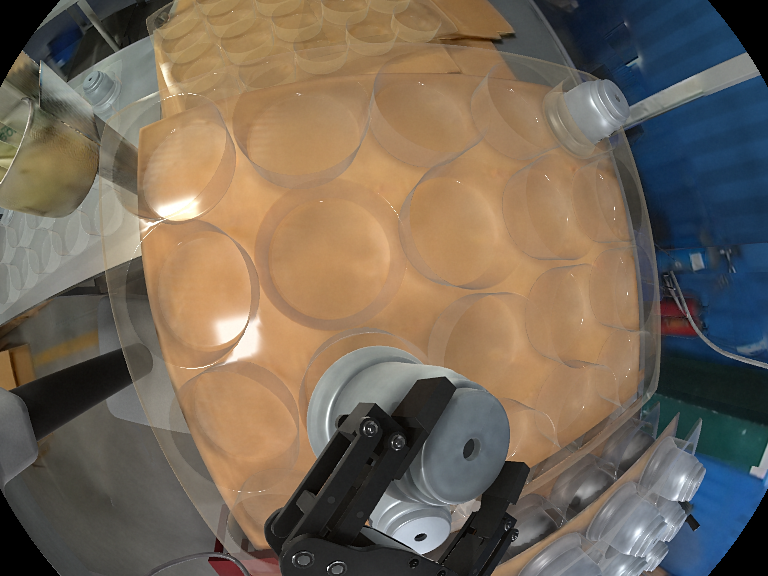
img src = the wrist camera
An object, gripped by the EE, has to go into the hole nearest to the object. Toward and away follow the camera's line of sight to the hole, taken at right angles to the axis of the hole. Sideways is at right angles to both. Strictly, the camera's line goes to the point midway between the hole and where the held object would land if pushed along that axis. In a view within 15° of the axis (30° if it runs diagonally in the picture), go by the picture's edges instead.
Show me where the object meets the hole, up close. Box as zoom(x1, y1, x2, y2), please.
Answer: zoom(180, 216, 540, 576)
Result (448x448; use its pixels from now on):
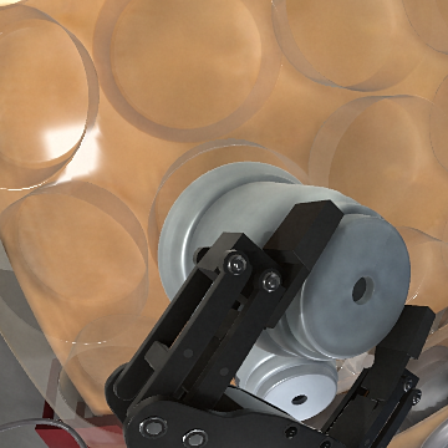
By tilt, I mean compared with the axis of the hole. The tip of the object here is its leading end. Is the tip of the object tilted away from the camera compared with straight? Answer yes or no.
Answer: yes
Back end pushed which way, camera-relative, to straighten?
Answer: Away from the camera.
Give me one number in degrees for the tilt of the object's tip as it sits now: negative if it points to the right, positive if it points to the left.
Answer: +19°
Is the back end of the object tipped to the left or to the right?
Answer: right
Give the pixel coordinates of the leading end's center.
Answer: (247, 251)
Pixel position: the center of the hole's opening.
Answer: (239, 233)
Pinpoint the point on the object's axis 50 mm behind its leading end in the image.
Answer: (306, 272)
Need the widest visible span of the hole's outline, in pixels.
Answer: 179 px
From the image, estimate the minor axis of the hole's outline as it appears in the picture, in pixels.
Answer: 159 px
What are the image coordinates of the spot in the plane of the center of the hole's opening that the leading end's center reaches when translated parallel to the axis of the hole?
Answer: (239, 234)
